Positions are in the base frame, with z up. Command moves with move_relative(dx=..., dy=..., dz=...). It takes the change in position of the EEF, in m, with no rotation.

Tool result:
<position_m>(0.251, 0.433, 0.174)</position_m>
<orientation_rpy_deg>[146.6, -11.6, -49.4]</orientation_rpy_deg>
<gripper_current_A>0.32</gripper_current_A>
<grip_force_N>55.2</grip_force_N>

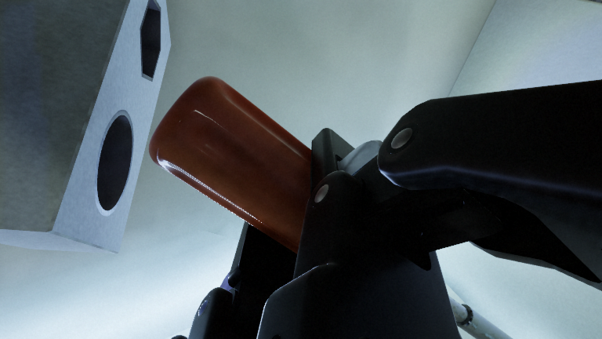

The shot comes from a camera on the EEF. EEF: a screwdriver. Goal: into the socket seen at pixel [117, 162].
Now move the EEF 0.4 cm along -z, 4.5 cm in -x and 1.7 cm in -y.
move_relative(dx=-0.045, dy=-0.017, dz=-0.004)

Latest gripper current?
0.32 A
